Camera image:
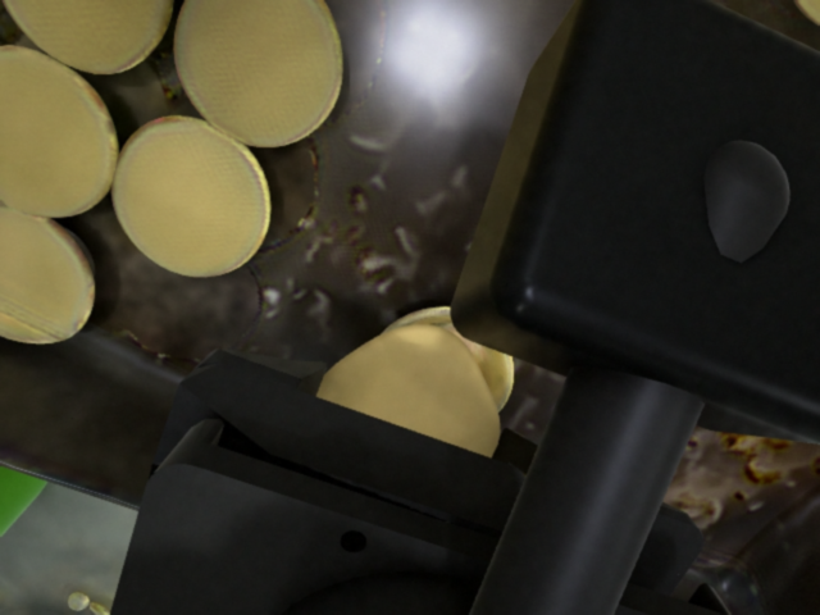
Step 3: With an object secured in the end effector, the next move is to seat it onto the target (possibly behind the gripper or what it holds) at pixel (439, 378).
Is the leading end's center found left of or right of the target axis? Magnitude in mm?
11.1 mm left

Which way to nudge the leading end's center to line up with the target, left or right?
right

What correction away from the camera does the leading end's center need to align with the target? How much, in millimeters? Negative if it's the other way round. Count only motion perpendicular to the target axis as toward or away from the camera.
-11.4

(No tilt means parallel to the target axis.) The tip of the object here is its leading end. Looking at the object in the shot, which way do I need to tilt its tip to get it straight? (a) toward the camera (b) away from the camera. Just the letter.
a

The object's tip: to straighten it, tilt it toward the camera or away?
Toward, by 3°.
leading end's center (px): (410,412)
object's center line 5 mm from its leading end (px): (409,419)
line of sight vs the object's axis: 29 deg
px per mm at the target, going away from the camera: 2.4
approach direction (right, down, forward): [0.02, -0.34, 0.94]
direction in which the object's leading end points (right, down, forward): [0.01, -0.29, 0.96]
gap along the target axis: 4.7 mm
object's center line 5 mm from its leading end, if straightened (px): (409,420)
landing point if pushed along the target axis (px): (410,406)
